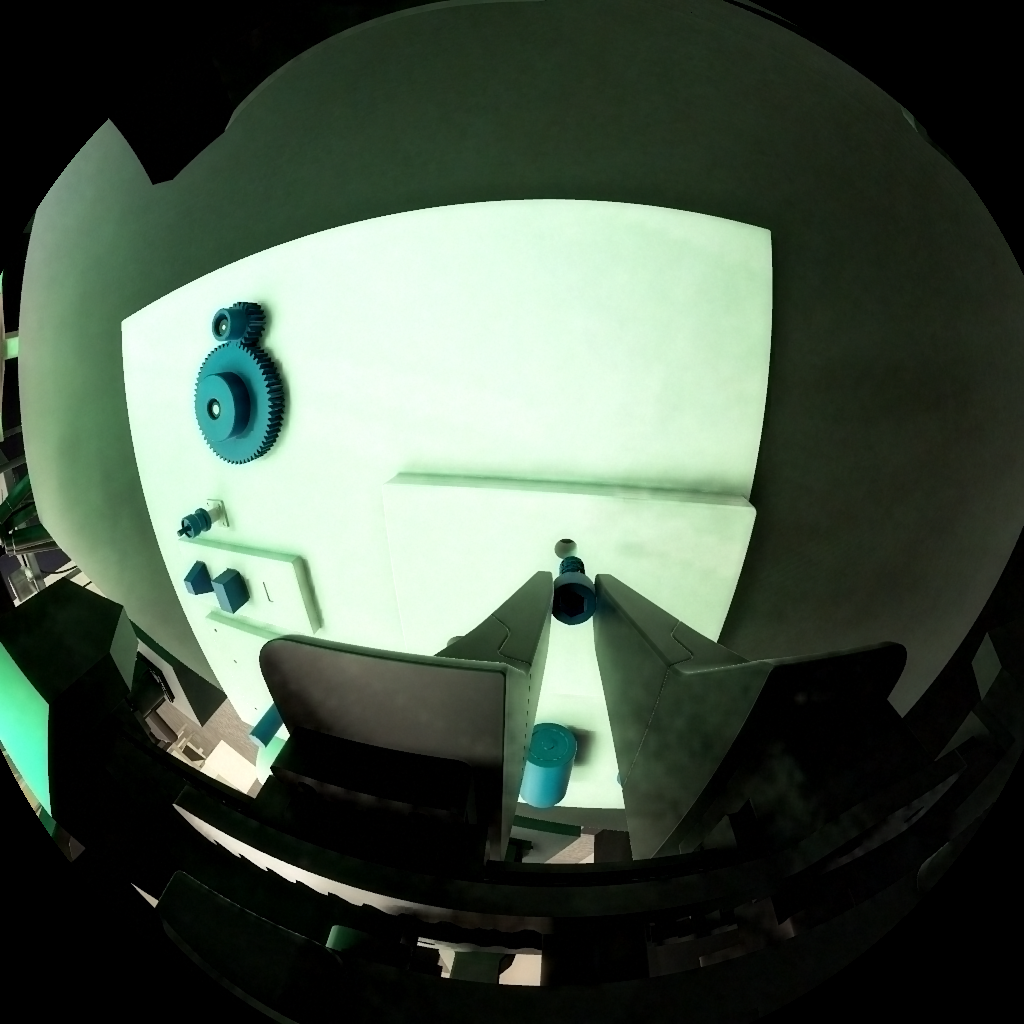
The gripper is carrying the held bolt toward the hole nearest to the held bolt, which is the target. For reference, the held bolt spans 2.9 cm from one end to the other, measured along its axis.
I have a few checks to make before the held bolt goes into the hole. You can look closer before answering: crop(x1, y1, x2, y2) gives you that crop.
crop(480, 480, 650, 650)
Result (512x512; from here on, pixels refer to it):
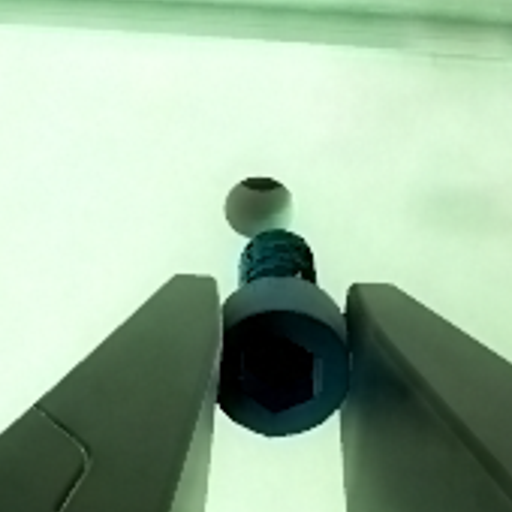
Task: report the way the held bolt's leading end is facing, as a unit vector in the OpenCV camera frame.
[0.14, -0.23, 0.96]
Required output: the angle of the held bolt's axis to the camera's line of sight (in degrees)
21 degrees
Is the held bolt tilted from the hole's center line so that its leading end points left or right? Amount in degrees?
0 degrees
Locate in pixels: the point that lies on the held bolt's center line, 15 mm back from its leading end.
[276, 317]
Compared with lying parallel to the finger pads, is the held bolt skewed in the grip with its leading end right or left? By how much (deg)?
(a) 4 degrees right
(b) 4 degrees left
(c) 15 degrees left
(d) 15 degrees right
a
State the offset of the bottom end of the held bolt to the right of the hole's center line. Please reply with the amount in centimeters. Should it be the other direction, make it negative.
0.23
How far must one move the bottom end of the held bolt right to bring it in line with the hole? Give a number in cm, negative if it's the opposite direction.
-0.23
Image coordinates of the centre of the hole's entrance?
[260, 209]
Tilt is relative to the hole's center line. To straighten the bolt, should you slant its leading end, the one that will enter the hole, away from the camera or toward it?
toward
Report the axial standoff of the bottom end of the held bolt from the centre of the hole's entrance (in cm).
2.12 cm
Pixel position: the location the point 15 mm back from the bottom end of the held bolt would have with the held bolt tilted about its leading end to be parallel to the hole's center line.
[274, 337]
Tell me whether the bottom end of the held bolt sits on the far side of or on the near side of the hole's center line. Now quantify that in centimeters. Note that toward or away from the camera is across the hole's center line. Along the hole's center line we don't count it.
near side, 0.46 cm
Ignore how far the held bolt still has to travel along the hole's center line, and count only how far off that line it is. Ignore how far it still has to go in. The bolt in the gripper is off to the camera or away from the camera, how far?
To the camera, 4.6 mm.
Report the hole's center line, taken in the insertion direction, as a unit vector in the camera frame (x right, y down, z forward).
[0.15, -0.38, 0.91]
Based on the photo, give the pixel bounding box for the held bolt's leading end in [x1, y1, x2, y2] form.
[239, 226, 314, 296]
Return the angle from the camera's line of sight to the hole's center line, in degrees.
28 degrees
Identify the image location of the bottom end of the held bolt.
[276, 262]
